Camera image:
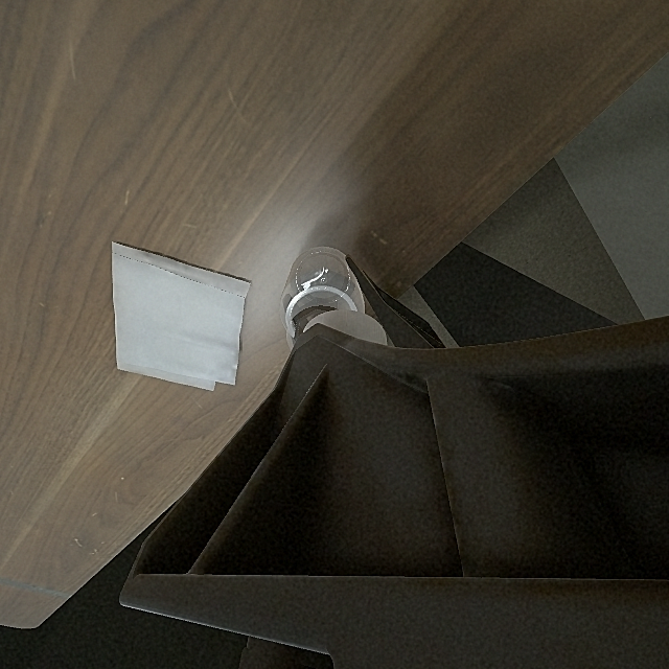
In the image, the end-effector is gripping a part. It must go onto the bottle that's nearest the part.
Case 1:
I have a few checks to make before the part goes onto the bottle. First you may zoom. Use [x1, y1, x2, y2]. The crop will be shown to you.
[240, 260, 420, 440]
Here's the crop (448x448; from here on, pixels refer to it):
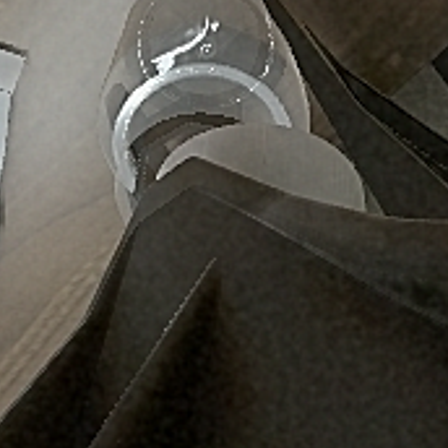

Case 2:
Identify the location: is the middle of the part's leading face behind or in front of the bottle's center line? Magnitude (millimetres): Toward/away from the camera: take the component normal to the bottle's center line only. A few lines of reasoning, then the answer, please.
Leading end at x=258, y=202, bottle at x=202, y=184
Gap along the axis ≈ 7.1 mm
Pushed straight on, it lands at x=256, y=182
Its miss has a component of 0.1 px toward the viewer
Scale that way ≈ 4.65 px/mm
Offset = 0.1 / 4.65 = 0.0 mm
=> 0.0 mm

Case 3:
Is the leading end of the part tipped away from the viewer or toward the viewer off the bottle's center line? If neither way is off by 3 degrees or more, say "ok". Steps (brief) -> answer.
If it were straight, the part would be seen about 32° from end-on
It's seen about 46° from end-on
Its tail end leans 46 - 32 = 14° away from the viewer, so its leading end points toward the viewer
=> Toward

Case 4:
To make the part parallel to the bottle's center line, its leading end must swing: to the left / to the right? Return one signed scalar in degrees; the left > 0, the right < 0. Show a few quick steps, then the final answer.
Leading end at x=258, y=202
10 mm back along its center line: x=256, y=246
If it were straight, that would be at x=261, y=234
The difference has a component of 5.5 px to the left
At about 6.04 px/mm, that's 5.5 / 6.04 = 0.9 mm
Its tail end leans asin(0.9 / 10) = 5° that way, so its leading end points to the right
=> 5

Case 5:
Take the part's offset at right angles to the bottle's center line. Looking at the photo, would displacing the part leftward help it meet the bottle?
Yes

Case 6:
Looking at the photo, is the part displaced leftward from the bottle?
No
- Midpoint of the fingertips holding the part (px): x=256, y=231
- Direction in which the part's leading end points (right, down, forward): [0.06, -0.70, 0.71]
